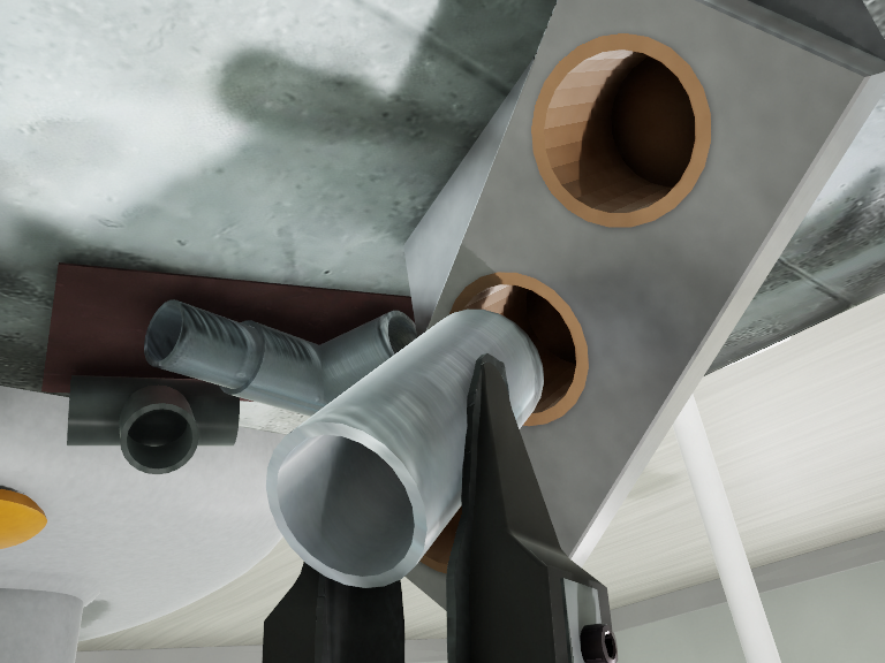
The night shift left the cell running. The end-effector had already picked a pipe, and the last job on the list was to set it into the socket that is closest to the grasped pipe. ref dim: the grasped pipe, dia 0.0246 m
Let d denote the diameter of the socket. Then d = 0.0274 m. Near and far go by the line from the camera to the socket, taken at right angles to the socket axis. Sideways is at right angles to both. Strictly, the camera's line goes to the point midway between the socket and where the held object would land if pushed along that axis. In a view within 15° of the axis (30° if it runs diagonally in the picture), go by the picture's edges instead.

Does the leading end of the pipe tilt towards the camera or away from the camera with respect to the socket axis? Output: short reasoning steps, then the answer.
If it were straight, the pipe would be seen about 37° from end-on
It's seen about 29° from end-on
Its tail end leans 37 - 29 = 8° towards the camera, so its leading end points away from the camera
=> Away

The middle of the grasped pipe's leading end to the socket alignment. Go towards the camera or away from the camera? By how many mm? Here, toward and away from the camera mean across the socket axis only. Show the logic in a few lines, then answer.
Leading end at [481, 371], socket at [513, 350]
Gap along the axis ≈ 12.3 mm
Pushed straight in, it lands at [512, 351]
Its miss has a component of 1.7 px away from the camera
Scale that way ≈ 4.09 px/mm
Offset = 1.7 / 4.09 = 0.4 mm
=> Towards, 0.4 mm

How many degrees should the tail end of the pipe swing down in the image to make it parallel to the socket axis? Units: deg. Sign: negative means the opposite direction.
-6

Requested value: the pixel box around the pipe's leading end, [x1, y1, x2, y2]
[422, 309, 543, 430]

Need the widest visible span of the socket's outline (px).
136 px

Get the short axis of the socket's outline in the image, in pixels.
112 px

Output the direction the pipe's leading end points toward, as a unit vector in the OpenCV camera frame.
[0.39, -0.30, 0.87]

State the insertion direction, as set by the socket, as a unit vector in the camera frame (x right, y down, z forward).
[0.54, -0.28, 0.79]
